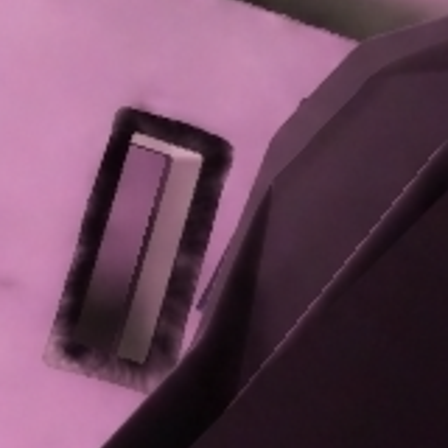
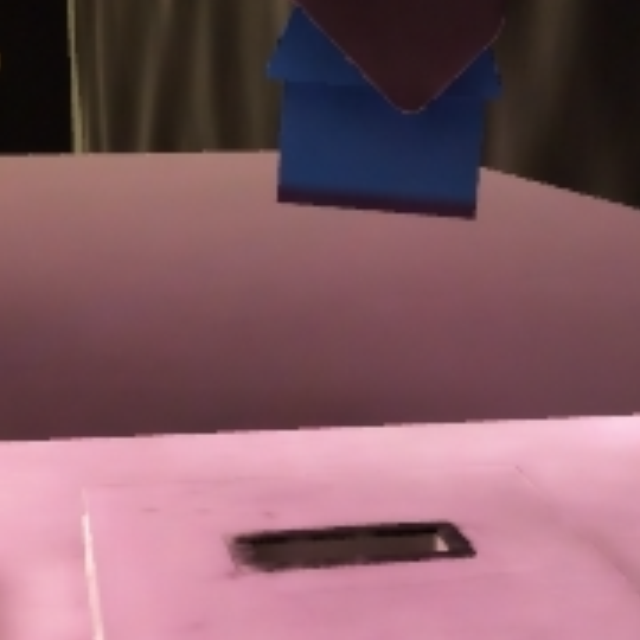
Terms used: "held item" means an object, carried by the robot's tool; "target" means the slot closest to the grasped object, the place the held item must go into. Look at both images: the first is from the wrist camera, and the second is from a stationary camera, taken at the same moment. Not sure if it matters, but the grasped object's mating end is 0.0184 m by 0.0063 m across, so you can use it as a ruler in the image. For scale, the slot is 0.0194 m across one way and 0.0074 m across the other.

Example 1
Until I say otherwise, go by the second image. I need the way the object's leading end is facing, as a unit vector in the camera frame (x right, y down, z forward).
[-0.09, 0.96, 0.26]
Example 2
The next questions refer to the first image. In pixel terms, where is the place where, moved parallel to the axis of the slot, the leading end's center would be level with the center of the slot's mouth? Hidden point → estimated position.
(139, 217)
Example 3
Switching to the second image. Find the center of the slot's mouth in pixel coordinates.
(351, 544)
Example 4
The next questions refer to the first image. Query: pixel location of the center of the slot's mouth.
(140, 247)
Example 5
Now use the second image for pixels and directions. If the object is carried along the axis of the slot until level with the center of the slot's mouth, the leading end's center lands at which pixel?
(374, 540)
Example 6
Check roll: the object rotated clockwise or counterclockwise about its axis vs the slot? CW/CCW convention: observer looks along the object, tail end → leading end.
Clockwise
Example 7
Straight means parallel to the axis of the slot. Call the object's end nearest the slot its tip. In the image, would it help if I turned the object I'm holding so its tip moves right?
Yes
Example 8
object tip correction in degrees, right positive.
3
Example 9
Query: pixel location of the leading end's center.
(377, 207)
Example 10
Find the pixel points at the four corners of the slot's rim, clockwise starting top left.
(248, 538), (437, 527), (455, 550), (258, 563)
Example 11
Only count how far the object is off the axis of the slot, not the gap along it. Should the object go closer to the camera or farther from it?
Closer
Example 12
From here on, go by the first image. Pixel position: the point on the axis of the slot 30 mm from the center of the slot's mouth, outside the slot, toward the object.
(268, 257)
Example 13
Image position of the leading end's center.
(283, 222)
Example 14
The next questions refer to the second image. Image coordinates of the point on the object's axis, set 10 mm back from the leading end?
(384, 99)
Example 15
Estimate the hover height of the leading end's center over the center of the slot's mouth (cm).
3.32 cm
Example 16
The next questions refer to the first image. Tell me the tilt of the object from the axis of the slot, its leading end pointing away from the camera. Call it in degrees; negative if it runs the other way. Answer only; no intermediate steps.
0
